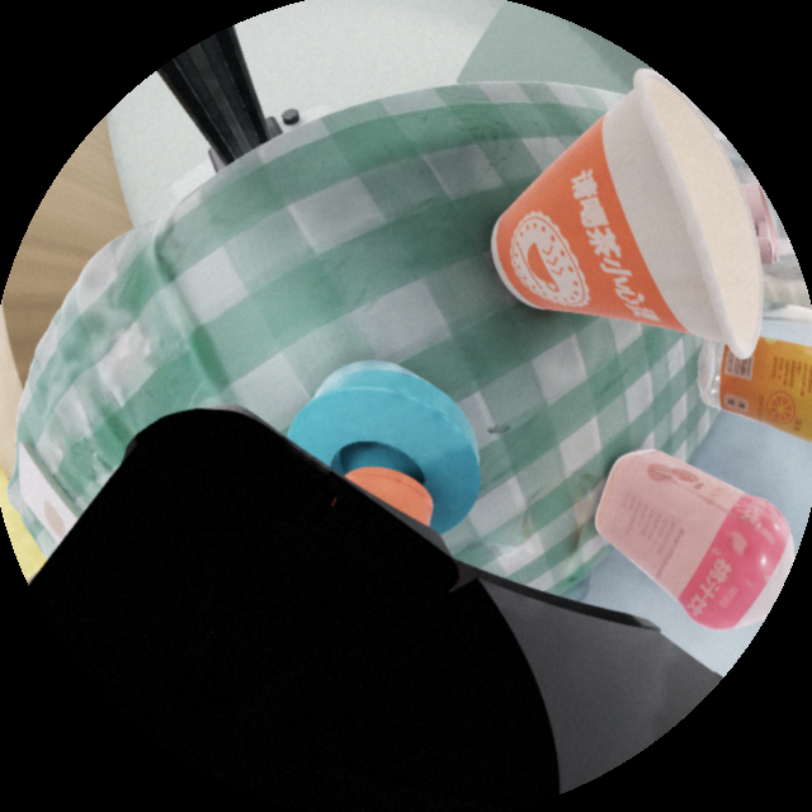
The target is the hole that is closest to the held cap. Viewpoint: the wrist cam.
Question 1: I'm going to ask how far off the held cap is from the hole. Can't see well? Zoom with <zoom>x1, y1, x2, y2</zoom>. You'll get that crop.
<zoom>270, 370, 500, 600</zoom>
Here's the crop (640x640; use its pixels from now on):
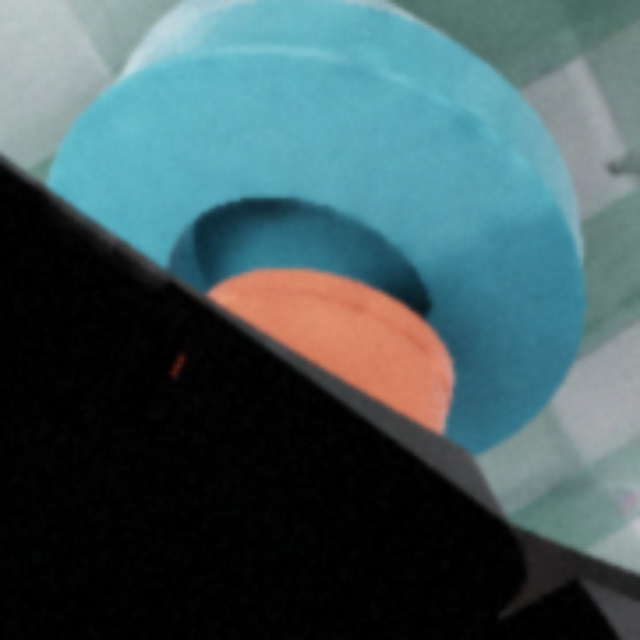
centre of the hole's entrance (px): (295, 311)
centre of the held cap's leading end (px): (319, 364)
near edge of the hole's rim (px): (328, 206)
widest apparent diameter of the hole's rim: 274 px
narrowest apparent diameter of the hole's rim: 194 px
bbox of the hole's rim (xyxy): [166, 196, 432, 403]
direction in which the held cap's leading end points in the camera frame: [0.18, -0.53, 0.83]
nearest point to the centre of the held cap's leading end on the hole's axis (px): (288, 330)
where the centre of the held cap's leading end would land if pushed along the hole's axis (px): (325, 345)
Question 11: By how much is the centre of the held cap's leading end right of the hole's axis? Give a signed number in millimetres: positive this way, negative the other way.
5.0
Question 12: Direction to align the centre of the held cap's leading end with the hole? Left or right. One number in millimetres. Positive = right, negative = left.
-5.0
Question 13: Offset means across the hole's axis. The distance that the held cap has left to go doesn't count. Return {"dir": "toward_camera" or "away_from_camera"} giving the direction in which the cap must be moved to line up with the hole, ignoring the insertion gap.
{"dir": "toward_camera"}
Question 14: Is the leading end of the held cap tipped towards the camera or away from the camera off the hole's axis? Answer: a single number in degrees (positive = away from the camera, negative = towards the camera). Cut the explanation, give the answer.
-6
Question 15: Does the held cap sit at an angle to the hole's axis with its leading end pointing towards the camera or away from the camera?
towards
